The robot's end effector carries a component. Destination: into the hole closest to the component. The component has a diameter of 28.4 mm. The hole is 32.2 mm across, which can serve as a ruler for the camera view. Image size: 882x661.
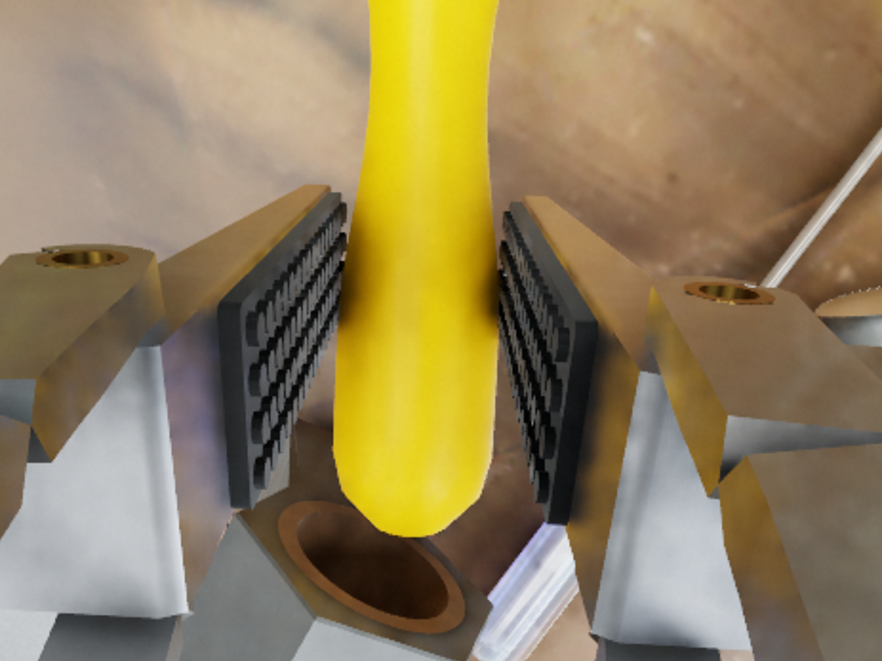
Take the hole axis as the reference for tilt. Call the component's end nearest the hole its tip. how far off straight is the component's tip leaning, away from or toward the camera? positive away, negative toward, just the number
+6°
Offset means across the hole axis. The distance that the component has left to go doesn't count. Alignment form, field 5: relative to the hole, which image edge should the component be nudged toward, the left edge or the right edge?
Left edge
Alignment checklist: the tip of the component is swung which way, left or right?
right
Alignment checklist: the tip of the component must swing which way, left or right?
left
